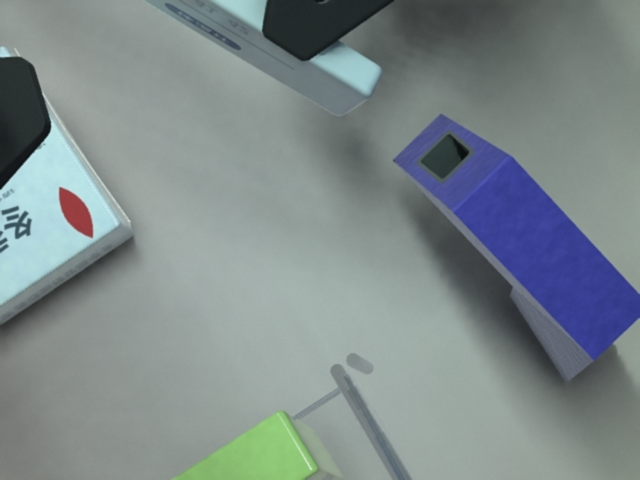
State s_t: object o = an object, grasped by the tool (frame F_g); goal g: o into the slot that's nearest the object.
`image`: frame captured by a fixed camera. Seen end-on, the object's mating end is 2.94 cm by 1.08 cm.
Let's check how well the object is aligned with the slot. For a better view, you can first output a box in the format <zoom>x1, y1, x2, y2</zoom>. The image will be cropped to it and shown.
<zoom>220, 0, 590, 370</zoom>
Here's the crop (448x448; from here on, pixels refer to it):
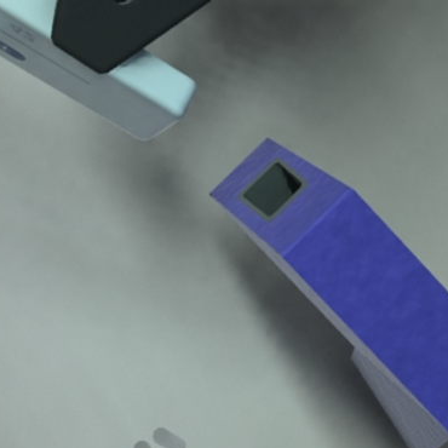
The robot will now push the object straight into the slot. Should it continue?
Not yet. Swing the object's back end 15° to the right, pivoting on its leading end. Turn it 21° clockwise, as seen from its back end. Shift the object 5 mm to the right. Then guide it straight in.
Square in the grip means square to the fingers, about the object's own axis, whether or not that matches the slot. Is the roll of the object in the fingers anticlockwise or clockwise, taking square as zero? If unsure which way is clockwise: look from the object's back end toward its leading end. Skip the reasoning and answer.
anticlockwise
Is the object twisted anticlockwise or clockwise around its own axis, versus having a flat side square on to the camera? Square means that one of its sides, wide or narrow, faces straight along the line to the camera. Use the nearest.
anticlockwise
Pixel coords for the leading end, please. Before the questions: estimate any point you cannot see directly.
[175, 114]
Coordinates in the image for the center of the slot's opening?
[273, 188]
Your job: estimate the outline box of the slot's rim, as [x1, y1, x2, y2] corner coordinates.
[243, 163, 301, 215]
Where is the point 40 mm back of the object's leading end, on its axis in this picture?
[25, 23]
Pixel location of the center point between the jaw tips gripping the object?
[67, 54]
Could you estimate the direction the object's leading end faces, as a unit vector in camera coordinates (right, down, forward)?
[0.84, 0.49, 0.23]
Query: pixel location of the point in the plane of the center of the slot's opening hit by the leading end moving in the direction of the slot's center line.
[258, 202]
